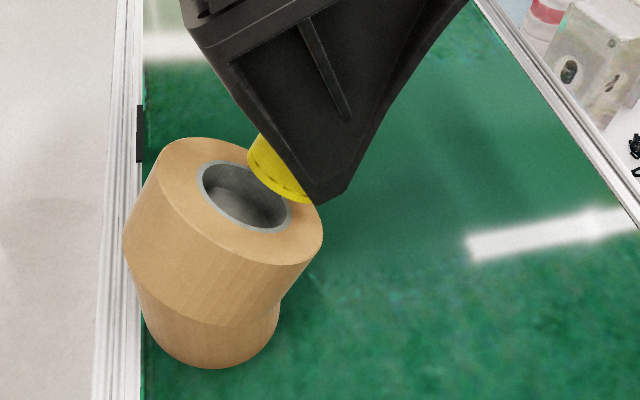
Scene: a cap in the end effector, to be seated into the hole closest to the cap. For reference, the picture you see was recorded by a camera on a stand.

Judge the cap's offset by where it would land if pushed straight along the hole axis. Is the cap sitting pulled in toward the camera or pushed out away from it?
Pushed out away from the camera, 9 mm.

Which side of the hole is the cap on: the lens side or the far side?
the far side

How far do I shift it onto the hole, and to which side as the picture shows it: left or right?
8 mm to the left

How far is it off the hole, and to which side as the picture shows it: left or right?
8 mm to the right

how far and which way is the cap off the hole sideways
8 mm right
